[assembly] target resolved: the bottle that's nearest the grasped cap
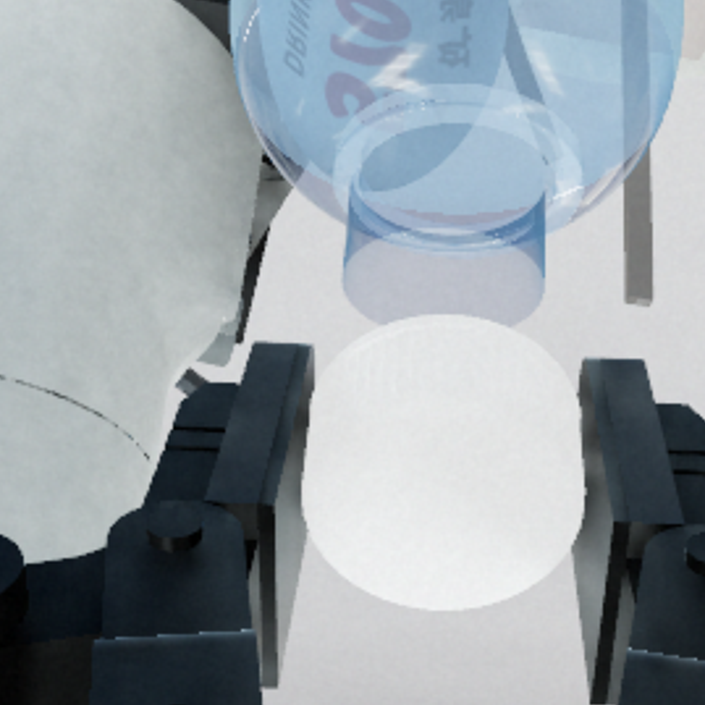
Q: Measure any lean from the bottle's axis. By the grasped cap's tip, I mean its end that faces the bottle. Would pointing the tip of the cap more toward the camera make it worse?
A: No
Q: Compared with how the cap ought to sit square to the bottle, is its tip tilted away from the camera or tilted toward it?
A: Away from the camera
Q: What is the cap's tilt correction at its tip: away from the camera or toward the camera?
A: The tip needs 26.2° toward the camera.
